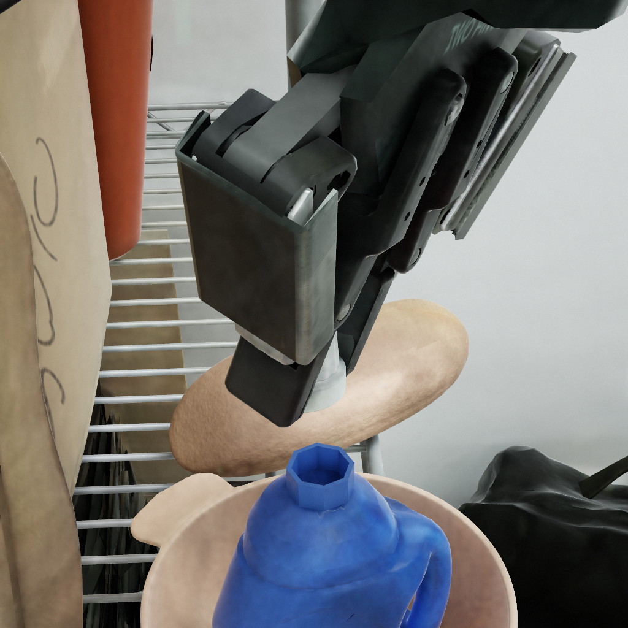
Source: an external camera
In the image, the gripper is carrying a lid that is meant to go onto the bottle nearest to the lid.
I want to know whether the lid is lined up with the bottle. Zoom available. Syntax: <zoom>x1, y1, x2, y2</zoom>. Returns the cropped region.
<zoom>210, 300, 410, 500</zoom>
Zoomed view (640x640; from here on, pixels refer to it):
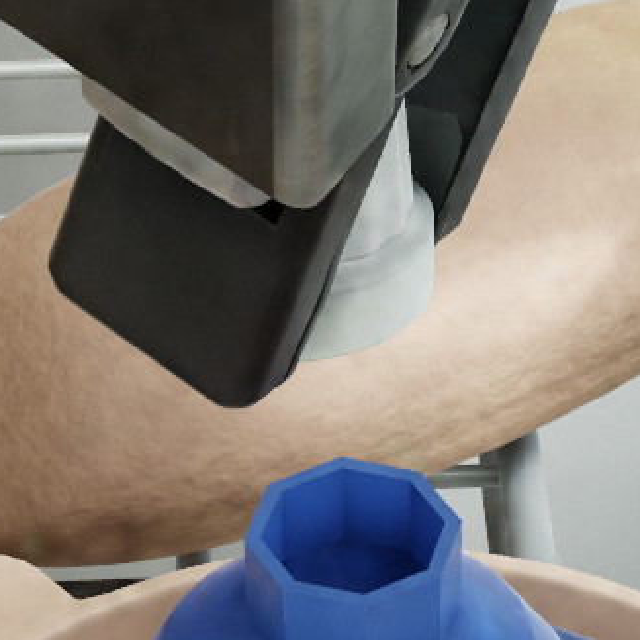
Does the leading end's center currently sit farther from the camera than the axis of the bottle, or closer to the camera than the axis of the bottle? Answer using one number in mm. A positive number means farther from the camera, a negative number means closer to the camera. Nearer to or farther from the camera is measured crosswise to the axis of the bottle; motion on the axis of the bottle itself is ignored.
+0.1
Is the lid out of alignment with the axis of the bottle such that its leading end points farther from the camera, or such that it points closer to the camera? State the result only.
closer
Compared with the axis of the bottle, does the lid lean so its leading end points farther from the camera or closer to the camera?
closer
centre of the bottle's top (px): (354, 529)
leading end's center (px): (292, 286)
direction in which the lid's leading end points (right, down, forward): [0.05, 0.88, 0.48]
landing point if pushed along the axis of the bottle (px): (297, 530)
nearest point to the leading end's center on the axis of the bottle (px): (351, 286)
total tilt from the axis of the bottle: 6°
